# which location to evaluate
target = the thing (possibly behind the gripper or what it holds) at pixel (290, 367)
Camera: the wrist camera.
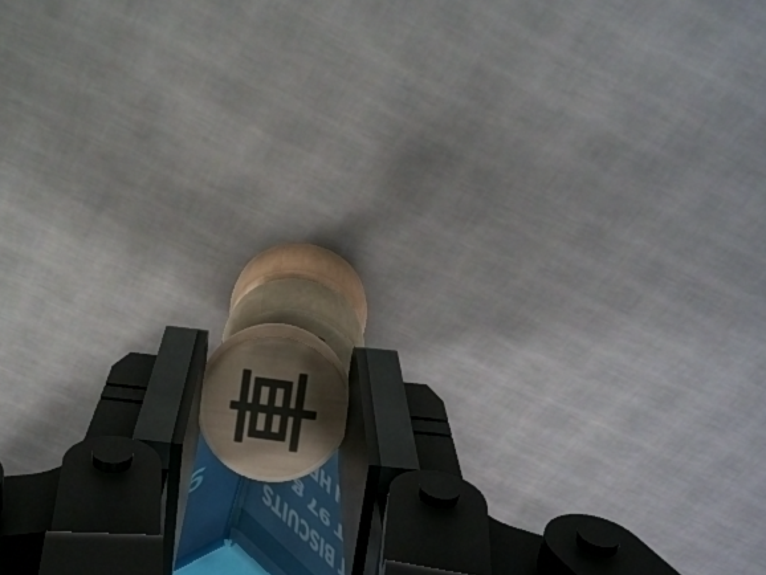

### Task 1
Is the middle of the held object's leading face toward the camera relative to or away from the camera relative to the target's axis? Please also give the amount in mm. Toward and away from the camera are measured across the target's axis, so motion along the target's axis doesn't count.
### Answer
toward, 0.3 mm

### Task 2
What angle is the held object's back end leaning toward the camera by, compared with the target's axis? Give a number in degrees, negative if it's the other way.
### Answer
26.3

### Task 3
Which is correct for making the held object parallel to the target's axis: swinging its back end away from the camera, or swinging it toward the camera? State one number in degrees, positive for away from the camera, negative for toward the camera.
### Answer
26.3

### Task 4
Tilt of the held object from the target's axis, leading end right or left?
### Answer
left
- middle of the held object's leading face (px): (274, 393)
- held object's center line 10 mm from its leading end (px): (273, 409)
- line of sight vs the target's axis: 39.4°
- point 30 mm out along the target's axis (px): (272, 493)
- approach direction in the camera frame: [0.11, -0.54, 0.83]
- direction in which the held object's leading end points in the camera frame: [0.02, -0.12, 0.99]
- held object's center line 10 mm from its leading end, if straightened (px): (267, 433)
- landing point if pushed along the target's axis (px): (278, 364)
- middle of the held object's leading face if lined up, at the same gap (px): (286, 396)
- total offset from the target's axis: 2.1 mm
